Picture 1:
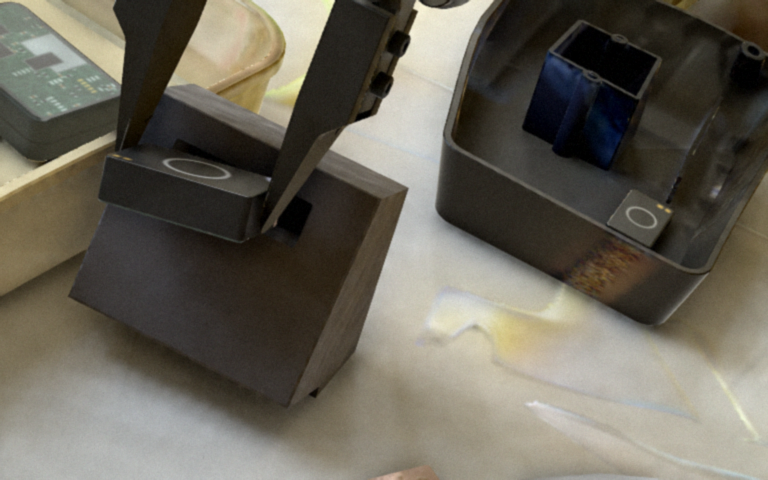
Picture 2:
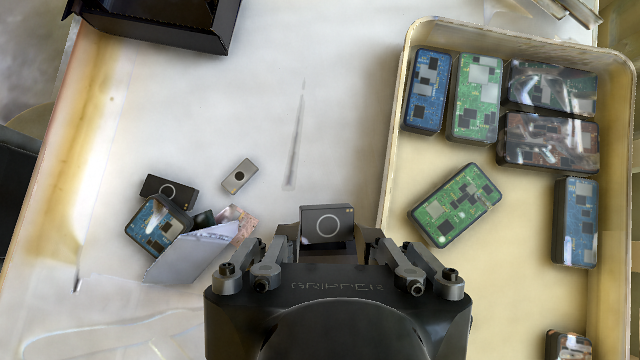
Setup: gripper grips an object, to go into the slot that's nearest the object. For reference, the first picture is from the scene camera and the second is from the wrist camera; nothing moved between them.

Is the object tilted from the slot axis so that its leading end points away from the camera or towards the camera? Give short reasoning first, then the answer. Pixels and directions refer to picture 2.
Leading end at (326, 239)
20 mm back along its center line: (326, 211)
If it were straight, that would be at (325, 212)
The difference has a component of 0.8 px away from the camera
At about 0.54 px/mm, that's 0.8 / 0.54 = 1.5 mm
Its back end leans asin(1.5 / 20) = 4° that way, so its leading end points towards the camera
Answer: towards
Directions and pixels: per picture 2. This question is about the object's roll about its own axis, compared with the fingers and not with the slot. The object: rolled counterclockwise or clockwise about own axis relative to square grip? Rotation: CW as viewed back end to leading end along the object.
counterclockwise
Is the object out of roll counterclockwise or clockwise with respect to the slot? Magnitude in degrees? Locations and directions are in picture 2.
10° counterclockwise
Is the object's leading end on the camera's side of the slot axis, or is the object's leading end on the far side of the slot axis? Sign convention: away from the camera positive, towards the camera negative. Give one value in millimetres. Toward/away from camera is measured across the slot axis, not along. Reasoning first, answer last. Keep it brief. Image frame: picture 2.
Picture 2: leading end at (326, 239), slot at (319, 246)
Picture 1: leading end at (211, 183), slot at (235, 193)
Let g be the gap along the axis, d the offset away from picture 2's camera, and s the offset to the right in picture 2
s ≈ 4.9 mm
In picture 2 it looks 4.1 mm out along the axis: 0.89 g + 0.45 d - 0.01 s = 4.1
In picture 1 it looks -3.7 mm across the axis (down is positive): 0.74 d - 0.68 s = -3.7
Solving: g = 4.9 mm, d = -0.5 mm
Answer: -0.5
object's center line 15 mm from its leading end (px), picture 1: (187, 193)
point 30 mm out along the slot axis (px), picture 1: (194, 205)
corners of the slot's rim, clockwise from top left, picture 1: (176, 137), (313, 204), (293, 249), (158, 181)
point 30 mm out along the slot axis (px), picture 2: (318, 205)
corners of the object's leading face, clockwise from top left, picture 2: (299, 239), (349, 235), (354, 240), (301, 244)
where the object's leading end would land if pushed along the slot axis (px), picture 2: (326, 246)
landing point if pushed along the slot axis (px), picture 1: (218, 181)
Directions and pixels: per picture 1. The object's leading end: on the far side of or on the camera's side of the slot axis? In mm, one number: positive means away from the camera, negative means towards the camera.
3.3
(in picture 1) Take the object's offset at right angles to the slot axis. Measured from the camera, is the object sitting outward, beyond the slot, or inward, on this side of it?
Outward
